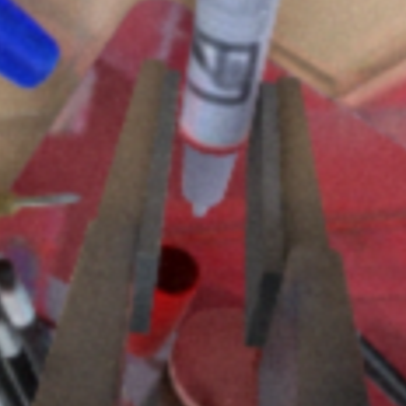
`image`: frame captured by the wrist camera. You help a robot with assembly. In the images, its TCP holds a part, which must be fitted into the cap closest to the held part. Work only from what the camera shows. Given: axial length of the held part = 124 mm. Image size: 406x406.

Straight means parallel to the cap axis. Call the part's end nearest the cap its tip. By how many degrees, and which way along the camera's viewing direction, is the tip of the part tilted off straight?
2° toward the camera

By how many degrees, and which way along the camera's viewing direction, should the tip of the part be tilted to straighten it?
2° away from the camera

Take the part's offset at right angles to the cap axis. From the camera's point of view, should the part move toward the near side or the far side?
Toward the far side.

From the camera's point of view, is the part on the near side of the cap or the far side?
The near side.

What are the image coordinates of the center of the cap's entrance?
(170, 269)

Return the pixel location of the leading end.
(198, 213)

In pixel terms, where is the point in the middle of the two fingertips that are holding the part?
(215, 110)

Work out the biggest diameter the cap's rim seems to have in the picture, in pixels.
54

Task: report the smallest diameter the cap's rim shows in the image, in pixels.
44

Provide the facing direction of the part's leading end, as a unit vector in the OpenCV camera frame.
[-0.13, 0.75, 0.65]

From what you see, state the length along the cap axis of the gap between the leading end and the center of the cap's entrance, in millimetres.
30

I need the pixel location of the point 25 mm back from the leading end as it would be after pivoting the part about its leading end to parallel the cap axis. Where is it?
(232, 138)

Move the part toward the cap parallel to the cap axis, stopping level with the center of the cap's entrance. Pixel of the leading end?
(166, 286)
